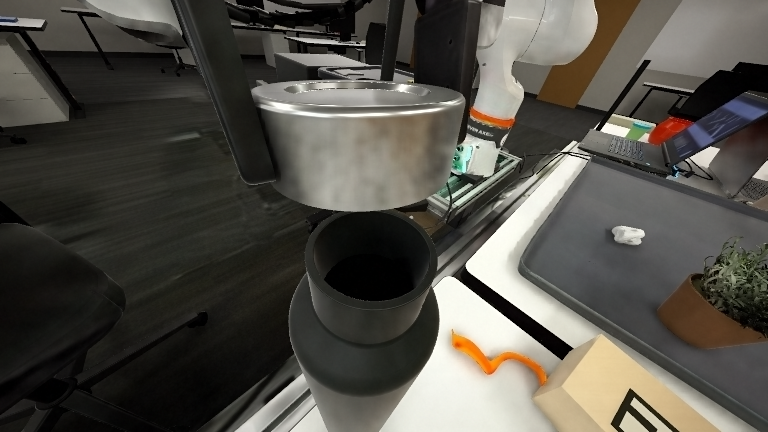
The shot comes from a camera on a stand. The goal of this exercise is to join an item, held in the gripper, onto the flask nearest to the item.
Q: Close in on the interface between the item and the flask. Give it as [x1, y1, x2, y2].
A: [80, 0, 490, 410]
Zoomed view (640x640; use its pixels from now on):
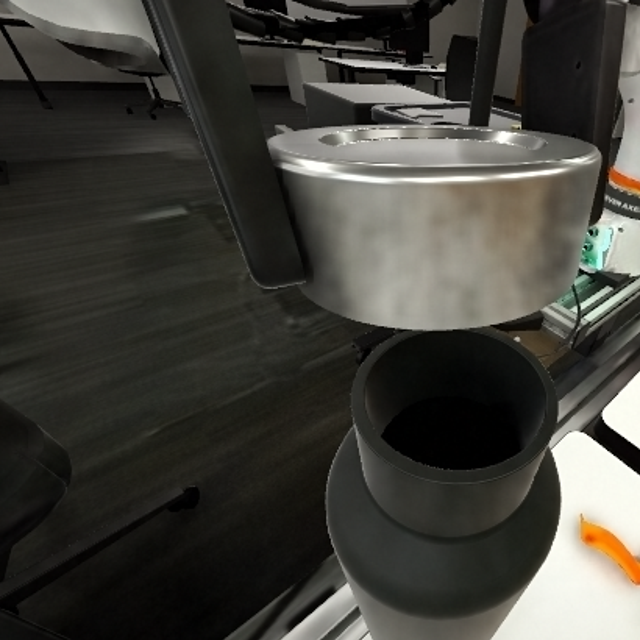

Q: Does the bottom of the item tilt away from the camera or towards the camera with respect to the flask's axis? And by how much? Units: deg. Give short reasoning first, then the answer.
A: Bottom at (440, 256)
20 mm back along its center line: (436, 150)
If it were straight, that would be at (444, 152)
The difference has a component of 2.6 px away from the camera
At about 1.44 px/mm, that's 2.6 / 1.44 = 1.8 mm
Its top leans asin(1.8 / 20) = 5° that way, so its bottom points towards the camera
Answer: Towards, 5°

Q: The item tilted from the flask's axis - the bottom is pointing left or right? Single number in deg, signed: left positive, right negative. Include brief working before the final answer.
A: Bottom at (440, 256)
20 mm back along its center line: (436, 150)
If it were straight, that would be at (444, 152)
The difference has a component of 8.8 px left
At about 5.73 px/mm, that's 8.8 / 5.73 = 1.5 mm
Its top leans asin(1.5 / 20) = 4° that way, so its bottom points right
Answer: -4

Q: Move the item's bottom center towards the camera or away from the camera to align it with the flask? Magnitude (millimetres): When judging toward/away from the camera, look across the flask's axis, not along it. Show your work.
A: Bottom at (440, 256), flask at (457, 385)
Gap along the axis ≈ 27.2 mm
Pushed straight on, it lands at (435, 350)
Its miss has a component of 33.3 px away from the camera
Scale that way ≈ 2.88 px/mm
Offset = 33.3 / 2.88 = 11.6 mm
Answer: Towards, 11.6 mm

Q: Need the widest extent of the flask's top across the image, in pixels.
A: 209 px

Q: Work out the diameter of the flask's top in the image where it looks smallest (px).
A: 161 px

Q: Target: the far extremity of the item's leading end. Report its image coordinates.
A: (447, 216)

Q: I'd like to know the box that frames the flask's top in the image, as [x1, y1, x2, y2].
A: [350, 322, 558, 484]

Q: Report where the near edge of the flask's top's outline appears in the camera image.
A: (453, 486)

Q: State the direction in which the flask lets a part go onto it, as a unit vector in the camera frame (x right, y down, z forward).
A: [-0.10, 0.76, 0.65]

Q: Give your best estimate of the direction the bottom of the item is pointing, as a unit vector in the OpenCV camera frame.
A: [-0.03, 0.82, 0.58]

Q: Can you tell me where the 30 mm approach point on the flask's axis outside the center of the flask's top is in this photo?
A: (469, 275)

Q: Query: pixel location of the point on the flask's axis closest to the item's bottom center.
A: (468, 288)
